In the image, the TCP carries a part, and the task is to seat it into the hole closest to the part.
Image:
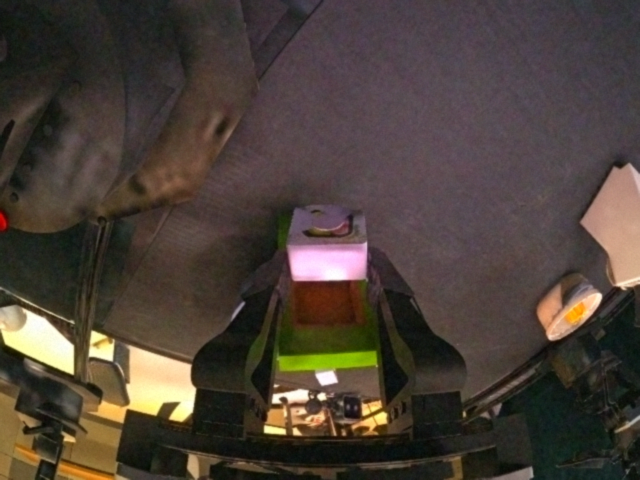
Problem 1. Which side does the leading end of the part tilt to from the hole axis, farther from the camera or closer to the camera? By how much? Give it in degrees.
3° closer
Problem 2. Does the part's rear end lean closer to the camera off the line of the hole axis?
no
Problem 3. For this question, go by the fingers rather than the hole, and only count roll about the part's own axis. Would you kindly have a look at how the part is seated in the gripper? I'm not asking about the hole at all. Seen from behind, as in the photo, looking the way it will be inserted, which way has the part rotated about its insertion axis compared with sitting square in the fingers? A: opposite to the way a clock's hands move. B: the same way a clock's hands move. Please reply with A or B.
B
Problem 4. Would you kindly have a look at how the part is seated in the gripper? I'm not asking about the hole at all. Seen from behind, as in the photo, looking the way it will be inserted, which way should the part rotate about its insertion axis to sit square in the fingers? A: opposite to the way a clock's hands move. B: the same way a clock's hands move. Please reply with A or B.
A
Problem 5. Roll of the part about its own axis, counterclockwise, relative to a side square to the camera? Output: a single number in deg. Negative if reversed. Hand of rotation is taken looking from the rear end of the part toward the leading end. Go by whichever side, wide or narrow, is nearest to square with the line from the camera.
-5
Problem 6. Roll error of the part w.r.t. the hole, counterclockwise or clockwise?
clockwise
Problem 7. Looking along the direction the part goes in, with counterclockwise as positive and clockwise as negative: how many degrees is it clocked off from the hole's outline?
-9°
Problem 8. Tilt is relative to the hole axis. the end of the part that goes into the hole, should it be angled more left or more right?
left
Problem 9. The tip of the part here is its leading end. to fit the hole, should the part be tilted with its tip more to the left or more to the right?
left
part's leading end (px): (330, 256)
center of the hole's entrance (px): (326, 296)
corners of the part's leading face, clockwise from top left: (300, 237), (362, 235), (366, 280), (291, 281)
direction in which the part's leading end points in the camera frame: [0.07, 0.82, 0.57]
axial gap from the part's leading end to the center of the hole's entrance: 3.31 cm
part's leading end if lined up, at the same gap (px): (331, 256)
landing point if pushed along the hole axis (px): (325, 296)
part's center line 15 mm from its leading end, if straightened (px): (332, 234)
